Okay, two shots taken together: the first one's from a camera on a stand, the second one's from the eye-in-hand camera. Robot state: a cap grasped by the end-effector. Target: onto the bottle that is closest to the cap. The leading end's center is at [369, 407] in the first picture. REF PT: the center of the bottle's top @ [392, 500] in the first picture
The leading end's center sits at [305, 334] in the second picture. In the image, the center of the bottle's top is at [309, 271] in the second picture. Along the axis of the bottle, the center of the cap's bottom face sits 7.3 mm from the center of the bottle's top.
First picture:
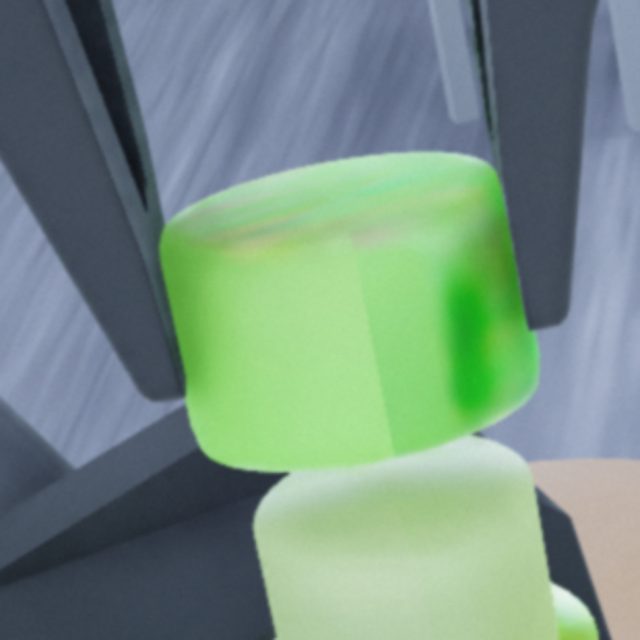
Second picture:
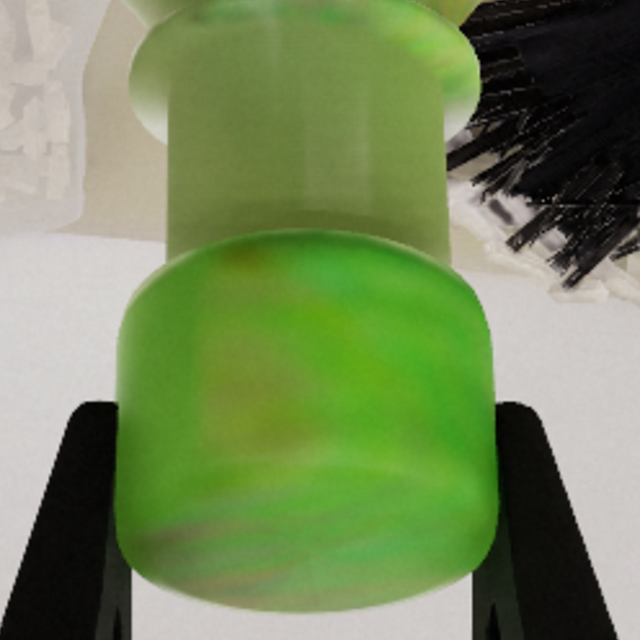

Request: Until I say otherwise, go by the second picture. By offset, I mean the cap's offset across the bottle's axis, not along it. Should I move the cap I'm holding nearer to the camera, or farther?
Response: I should move it farther.
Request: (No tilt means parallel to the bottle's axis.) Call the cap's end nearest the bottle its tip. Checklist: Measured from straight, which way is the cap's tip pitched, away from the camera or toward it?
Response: The tip is pitched 9.8° away from the camera.
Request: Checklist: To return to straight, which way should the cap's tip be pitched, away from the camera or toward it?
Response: The tip should be pitched 9.8° toward the camera.
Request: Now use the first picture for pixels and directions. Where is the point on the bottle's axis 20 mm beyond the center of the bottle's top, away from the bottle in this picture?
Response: [350, 293]
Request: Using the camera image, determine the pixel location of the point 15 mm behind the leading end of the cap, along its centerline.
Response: [336, 241]
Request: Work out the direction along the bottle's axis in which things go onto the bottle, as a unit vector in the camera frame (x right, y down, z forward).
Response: [0.14, 0.88, 0.46]
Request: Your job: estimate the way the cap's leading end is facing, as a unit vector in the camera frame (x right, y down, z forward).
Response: [0.16, 0.94, 0.30]
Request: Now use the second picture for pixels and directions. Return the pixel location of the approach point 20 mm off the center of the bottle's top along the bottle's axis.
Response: [311, 498]
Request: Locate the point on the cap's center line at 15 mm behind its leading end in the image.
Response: [307, 501]
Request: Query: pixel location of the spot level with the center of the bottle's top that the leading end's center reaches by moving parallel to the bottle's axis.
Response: [304, 252]
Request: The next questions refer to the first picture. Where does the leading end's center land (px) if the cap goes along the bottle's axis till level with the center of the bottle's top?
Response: [384, 480]
